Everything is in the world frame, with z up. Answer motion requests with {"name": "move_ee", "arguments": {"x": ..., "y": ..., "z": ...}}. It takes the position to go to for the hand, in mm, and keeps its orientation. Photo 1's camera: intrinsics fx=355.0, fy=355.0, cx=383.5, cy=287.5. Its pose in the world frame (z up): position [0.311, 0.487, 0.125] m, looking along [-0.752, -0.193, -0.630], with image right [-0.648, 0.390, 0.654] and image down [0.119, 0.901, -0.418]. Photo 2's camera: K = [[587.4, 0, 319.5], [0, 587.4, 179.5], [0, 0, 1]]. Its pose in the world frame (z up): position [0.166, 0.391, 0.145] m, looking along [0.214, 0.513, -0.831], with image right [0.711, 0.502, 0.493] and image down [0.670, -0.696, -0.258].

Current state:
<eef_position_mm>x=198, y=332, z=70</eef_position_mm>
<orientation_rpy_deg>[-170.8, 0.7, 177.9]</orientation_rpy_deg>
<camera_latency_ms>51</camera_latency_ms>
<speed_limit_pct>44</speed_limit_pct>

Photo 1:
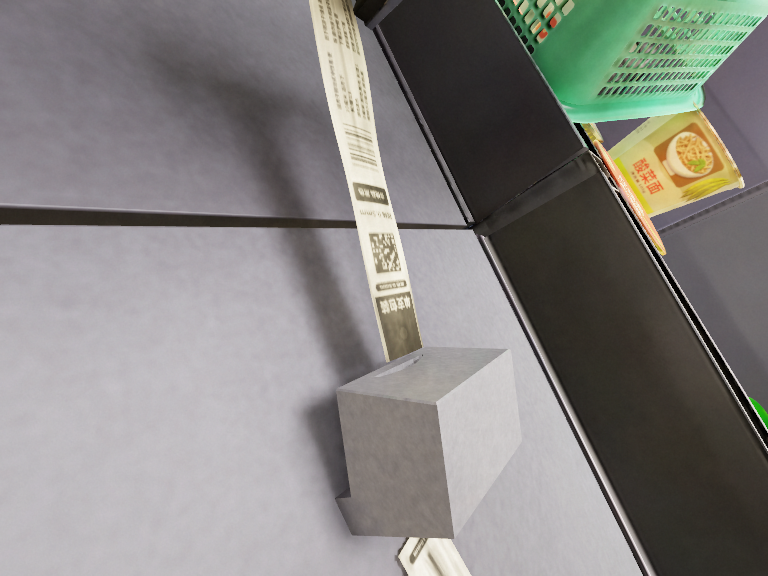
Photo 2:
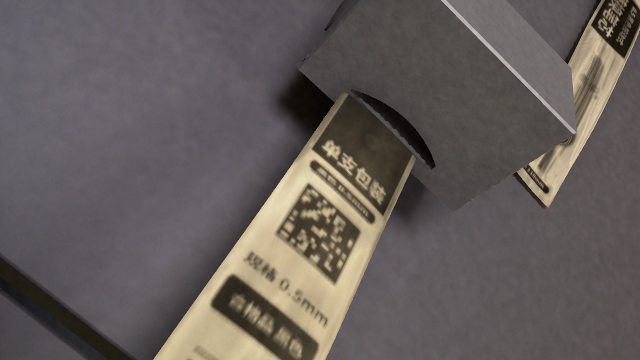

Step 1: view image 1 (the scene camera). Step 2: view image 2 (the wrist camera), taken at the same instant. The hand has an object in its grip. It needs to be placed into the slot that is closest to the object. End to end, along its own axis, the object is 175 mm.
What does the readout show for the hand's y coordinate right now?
332 mm

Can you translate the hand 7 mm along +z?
{"name": "move_ee", "arguments": {"x": 198, "y": 332, "z": 77}}
